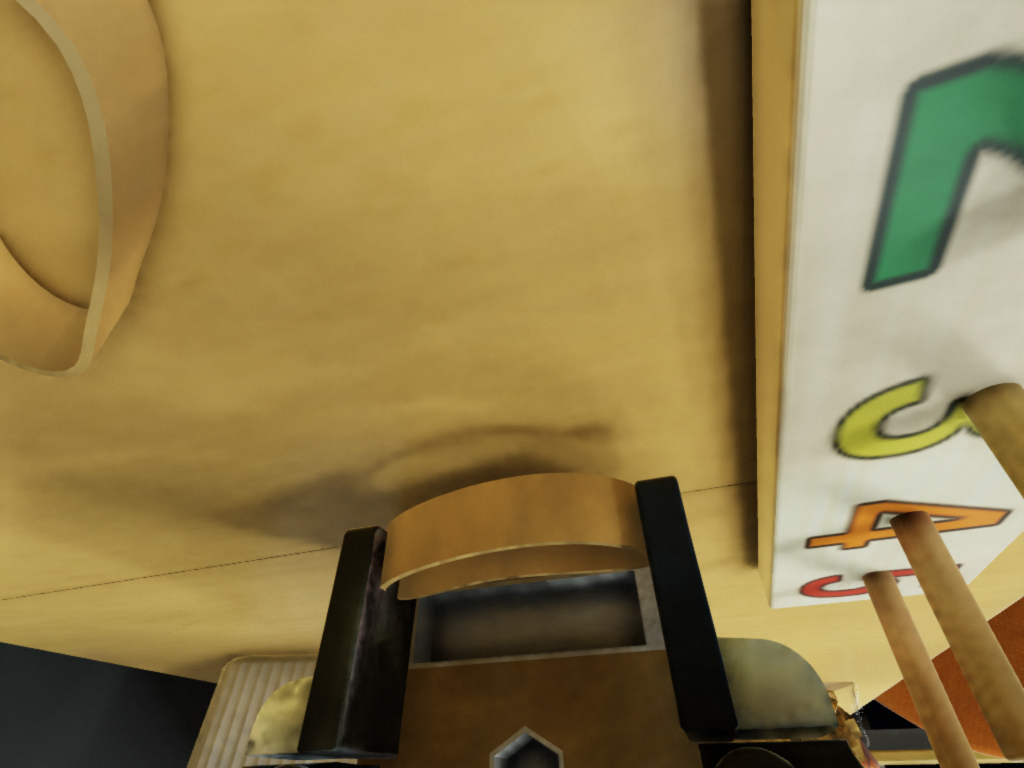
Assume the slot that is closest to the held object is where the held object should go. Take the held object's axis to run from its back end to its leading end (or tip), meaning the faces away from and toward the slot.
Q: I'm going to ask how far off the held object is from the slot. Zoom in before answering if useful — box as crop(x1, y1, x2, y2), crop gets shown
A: crop(340, 178, 930, 768)
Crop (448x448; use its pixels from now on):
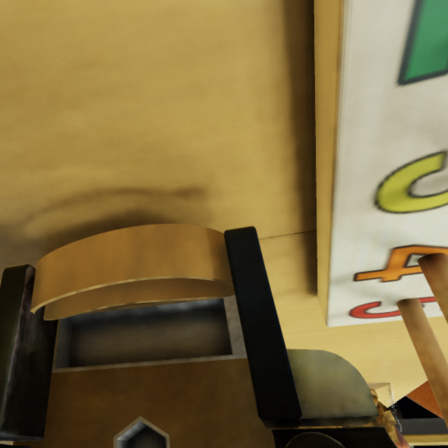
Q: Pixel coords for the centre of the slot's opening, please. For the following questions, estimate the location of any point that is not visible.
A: (138, 333)
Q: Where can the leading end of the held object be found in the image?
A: (135, 284)
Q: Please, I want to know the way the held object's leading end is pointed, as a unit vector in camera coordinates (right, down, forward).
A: [0.30, 0.60, 0.74]
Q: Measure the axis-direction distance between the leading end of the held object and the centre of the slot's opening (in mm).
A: 33
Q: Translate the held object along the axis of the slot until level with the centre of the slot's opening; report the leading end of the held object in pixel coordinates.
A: (164, 319)
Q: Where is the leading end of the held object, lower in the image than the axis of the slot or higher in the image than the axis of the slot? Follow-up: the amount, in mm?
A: 4 mm higher
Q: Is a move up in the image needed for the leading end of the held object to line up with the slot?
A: no
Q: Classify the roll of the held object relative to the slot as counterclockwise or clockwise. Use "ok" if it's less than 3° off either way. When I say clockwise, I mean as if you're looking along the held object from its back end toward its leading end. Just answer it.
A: ok
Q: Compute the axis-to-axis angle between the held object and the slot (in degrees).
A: 0
